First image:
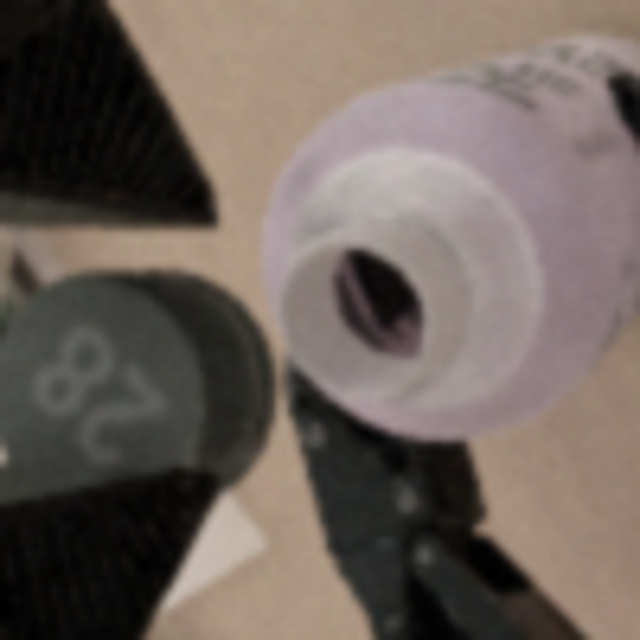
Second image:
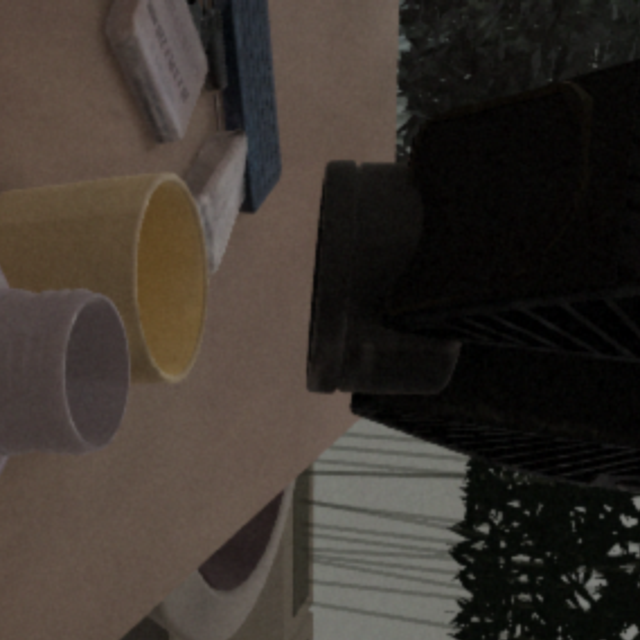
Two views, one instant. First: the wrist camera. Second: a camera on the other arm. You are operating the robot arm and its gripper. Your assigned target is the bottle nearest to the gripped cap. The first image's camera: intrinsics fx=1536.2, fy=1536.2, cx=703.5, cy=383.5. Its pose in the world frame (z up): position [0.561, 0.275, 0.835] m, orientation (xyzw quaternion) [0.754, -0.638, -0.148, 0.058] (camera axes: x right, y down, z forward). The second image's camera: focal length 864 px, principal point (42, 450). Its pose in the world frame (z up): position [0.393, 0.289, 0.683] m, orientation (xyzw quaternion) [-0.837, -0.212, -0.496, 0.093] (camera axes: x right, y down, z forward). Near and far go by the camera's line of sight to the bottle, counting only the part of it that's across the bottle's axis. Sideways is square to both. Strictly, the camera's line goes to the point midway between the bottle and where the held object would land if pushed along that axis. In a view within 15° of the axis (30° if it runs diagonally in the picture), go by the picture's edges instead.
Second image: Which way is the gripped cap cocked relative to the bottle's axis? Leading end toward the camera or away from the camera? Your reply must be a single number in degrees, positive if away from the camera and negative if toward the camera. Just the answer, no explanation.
-14
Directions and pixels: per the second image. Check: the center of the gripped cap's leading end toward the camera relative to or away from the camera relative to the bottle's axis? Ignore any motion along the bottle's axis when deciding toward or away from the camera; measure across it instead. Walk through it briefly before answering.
The second image: leading end at (315, 279), bottle at (98, 373)
The first image: leading end at (170, 389), bottle at (354, 320)
Let g be the gap along the axis, d the offset away from the second image's camera, and s the offset downward in the second image
s ≈ -12.8 mm
In the second image it looks 29.2 mm out along the axis: 0.9 g + 0.44 d + 0.02 s = 29.2
In the first image it looks -5.5 mm across the axis (down is positive): -0.99 d + 0.13 s = -5.5
Solving: g = 30.8 mm, d = 3.9 mm
So: Away
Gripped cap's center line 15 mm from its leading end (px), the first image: (103, 393)
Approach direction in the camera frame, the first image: [0.15, -0.28, 0.95]
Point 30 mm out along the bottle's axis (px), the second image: (299, 375)
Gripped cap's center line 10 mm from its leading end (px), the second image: (394, 281)
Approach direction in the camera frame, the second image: [-0.87, -0.05, 0.49]
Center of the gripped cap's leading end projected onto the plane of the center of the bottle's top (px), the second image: (109, 288)
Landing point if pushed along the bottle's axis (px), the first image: (270, 330)
